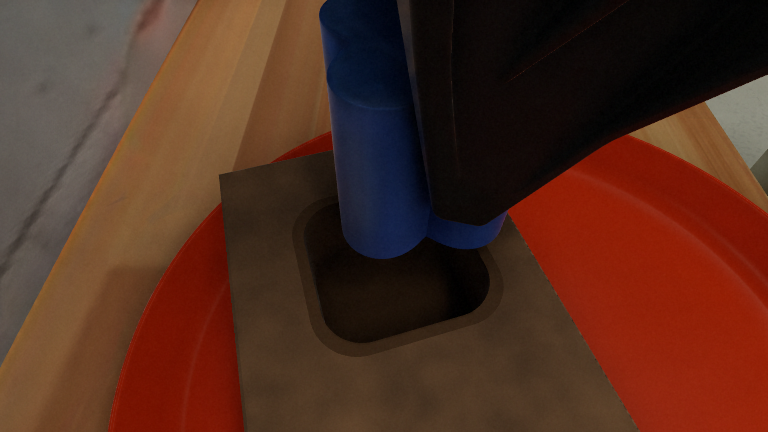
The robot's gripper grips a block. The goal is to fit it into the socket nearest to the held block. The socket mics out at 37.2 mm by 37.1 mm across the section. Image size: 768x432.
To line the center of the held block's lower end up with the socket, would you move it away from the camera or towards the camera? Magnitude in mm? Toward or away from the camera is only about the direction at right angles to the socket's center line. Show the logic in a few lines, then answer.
Leading end at (414, 190), socket at (392, 254)
Gap along the axis ≈ 5.4 mm
Pushed straight in, it lands at (414, 204)
Its miss has a component of 50.0 px away from the camera
Scale that way ≈ 3.41 px/mm
Offset = 50.0 / 3.41 = 14.7 mm
=> towards, 14.7 mm

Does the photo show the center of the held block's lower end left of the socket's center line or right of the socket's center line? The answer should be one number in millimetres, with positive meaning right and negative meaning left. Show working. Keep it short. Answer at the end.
Leading end at (414, 190), socket at (392, 254)
Gap along the axis ≈ 5.4 mm
Pushed straight in, it lands at (414, 204)
Its miss has a component of 20.0 px right
Scale that way ≈ 4.25 px/mm
Offset = 20.0 / 4.25 = 4.7 mm
=> 4.7

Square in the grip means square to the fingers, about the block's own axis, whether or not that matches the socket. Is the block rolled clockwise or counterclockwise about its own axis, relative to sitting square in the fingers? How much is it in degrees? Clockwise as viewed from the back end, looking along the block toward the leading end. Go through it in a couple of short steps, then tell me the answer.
Across its leading end, its midline runs from (338, 198) to (489, 182)
Square in the fingers, that would run from (339, 203) to (486, 177)
So it's rolled about 6° clockwise
=> clockwise, 6°

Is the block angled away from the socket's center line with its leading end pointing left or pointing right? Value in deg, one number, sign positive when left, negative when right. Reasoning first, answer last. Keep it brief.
Leading end at (414, 190)
10 mm back along its center line: (417, 160)
If it were straight, that would be at (416, 159)
The difference has a component of 1.4 px right
At about 4.59 px/mm, that's 1.4 / 4.59 = 0.3 mm
Its back end leans asin(0.3 / 10) = 2° that way, so its leading end points left
=> 2

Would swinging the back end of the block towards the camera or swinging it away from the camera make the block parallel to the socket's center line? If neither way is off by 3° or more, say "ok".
ok

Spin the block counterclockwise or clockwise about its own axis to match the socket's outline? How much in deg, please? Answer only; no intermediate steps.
counterclockwise, 9°

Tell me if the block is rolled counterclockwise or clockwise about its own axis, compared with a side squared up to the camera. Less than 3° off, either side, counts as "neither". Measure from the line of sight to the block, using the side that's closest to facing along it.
counterclockwise
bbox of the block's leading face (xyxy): [332, 132, 512, 264]
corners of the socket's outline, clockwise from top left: (297, 212), (440, 178), (504, 303), (330, 354)
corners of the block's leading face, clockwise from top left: (332, 144), (469, 132), (512, 245), (345, 264)
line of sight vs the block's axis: 41°
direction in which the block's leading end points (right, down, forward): [-0.01, 0.61, 0.79]
